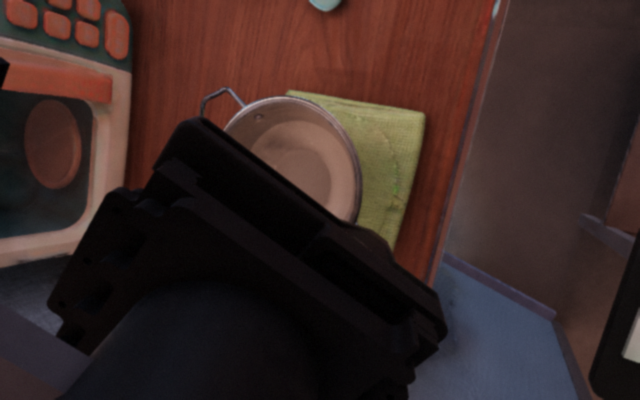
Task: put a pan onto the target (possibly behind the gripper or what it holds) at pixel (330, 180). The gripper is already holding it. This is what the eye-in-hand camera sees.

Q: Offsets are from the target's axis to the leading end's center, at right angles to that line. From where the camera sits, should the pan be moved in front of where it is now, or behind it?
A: in front
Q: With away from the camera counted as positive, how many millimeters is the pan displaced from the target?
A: 6.8 mm
